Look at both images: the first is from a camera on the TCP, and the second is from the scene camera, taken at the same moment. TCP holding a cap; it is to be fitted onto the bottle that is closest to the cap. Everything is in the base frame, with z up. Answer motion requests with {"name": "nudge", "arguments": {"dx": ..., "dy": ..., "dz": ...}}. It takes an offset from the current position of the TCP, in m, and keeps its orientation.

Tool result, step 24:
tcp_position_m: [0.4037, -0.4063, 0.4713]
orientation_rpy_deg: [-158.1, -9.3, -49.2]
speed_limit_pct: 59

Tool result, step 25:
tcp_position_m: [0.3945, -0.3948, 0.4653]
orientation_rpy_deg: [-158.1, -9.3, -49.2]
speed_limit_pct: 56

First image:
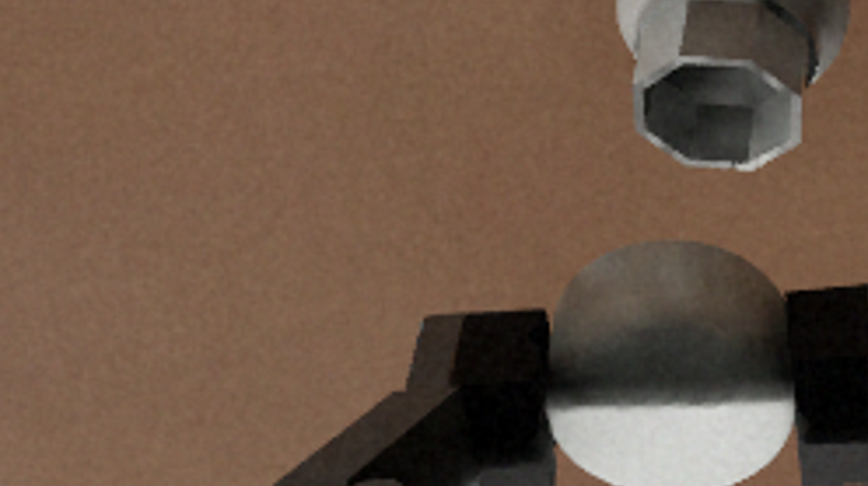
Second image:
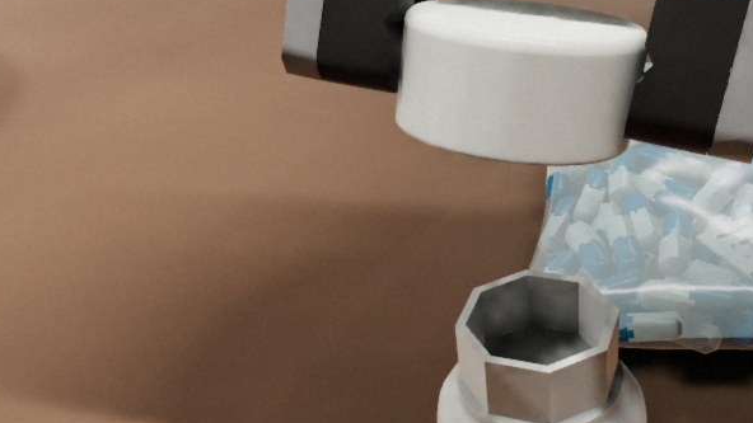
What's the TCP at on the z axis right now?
0.4653 m
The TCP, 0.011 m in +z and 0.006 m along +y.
{"name": "nudge", "arguments": {"dx": 0.0000, "dy": 0.0060, "dz": 0.0110}}
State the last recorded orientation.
[-158.1, -9.3, -49.2]
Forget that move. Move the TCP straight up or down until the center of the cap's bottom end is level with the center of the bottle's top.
{"name": "nudge", "arguments": {"dx": 0.0000, "dy": 0.0000, "dz": -0.0331}}
